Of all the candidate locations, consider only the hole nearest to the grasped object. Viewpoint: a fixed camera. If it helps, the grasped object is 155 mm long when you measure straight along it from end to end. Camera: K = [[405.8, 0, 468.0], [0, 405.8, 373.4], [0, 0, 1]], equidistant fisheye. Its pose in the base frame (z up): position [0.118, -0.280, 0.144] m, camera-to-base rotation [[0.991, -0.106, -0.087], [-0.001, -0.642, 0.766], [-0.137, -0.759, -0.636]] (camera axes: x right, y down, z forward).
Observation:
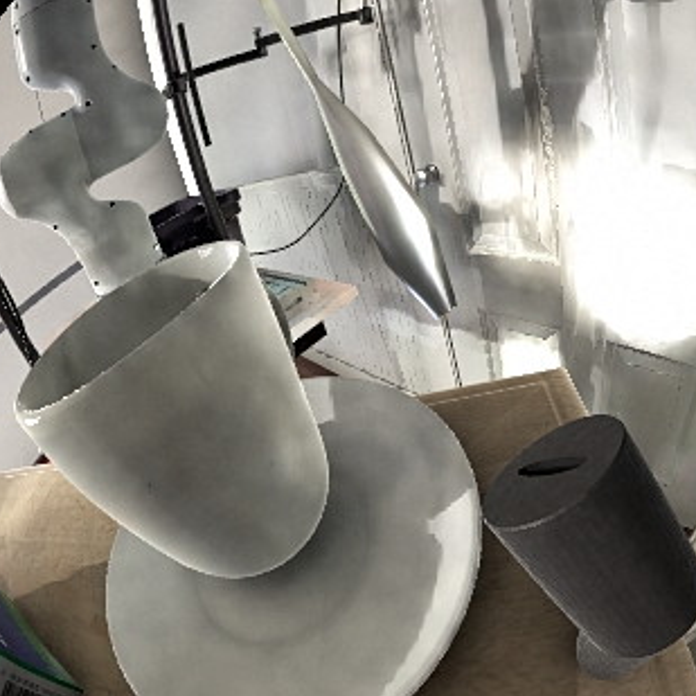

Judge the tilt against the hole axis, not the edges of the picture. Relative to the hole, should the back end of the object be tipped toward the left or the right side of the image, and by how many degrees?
Toward the left side, 7 degrees

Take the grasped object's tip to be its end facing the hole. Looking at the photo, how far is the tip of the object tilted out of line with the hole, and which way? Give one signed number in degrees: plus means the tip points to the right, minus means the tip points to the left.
-7°

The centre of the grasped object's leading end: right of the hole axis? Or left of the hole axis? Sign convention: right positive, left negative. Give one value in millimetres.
1.3

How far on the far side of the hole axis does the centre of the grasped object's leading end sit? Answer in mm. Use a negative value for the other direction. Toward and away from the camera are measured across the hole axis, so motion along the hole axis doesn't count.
1.0

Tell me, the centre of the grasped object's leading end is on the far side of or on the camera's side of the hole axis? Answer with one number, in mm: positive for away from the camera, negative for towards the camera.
1.0

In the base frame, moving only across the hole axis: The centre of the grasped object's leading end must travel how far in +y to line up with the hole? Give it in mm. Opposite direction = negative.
-1.3

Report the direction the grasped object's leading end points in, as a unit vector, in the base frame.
[0.39, -0.52, -0.76]

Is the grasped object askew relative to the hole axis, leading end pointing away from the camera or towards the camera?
Towards

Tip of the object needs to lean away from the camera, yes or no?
Yes

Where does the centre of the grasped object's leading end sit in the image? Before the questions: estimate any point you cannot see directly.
(446, 312)

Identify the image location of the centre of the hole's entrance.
(549, 466)

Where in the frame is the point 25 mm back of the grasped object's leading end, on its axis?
(385, 203)

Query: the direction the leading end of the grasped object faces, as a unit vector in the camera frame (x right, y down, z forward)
[0.49, 0.87, 0.06]

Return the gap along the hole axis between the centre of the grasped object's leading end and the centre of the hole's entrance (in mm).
36.1

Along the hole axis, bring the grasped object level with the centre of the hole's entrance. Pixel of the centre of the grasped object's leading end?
(553, 461)
